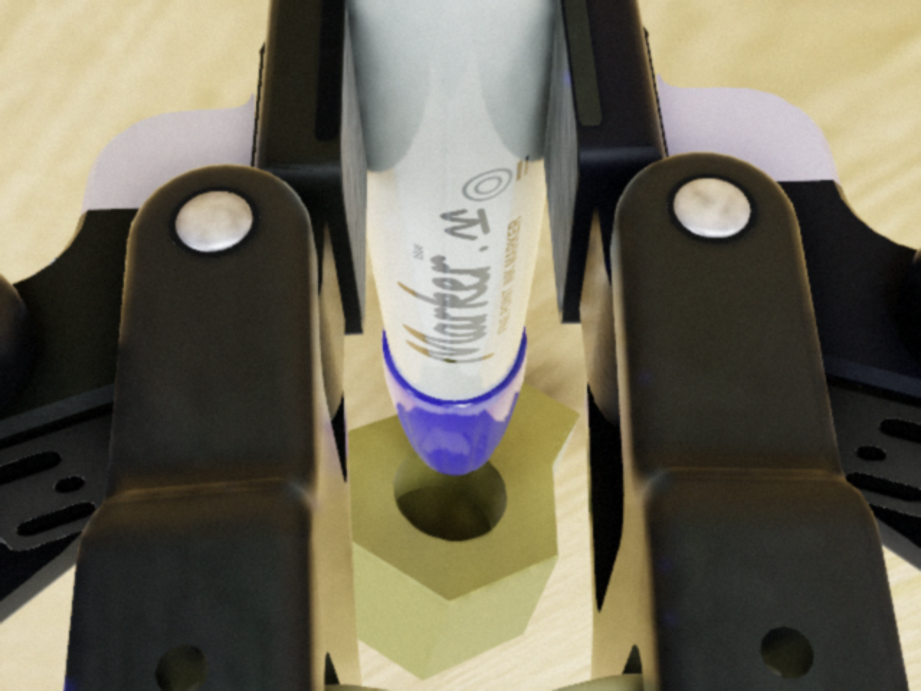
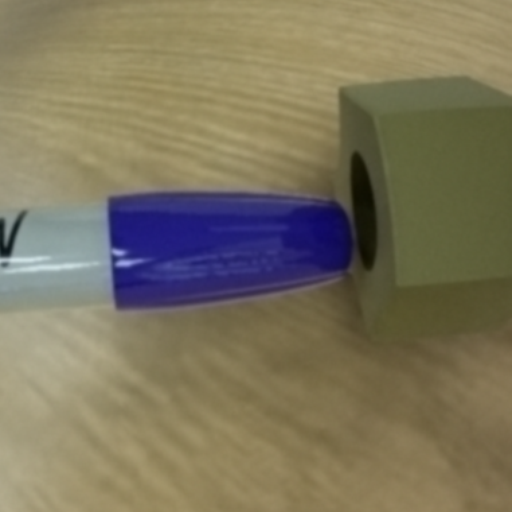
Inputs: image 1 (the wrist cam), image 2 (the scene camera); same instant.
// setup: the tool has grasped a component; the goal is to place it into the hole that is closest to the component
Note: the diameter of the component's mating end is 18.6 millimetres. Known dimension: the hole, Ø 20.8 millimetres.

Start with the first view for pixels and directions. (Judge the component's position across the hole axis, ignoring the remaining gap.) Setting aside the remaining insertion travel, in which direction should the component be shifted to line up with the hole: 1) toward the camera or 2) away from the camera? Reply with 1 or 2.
1
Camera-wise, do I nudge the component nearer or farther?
nearer
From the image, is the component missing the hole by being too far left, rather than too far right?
Yes
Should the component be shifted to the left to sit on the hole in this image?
No
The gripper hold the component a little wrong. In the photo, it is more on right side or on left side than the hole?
Left side
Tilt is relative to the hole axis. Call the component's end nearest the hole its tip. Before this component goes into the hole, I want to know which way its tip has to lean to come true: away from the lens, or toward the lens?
Toward the lens
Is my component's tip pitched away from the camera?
Yes.
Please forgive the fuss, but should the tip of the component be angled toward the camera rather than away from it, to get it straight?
Yes
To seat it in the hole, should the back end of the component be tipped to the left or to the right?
right
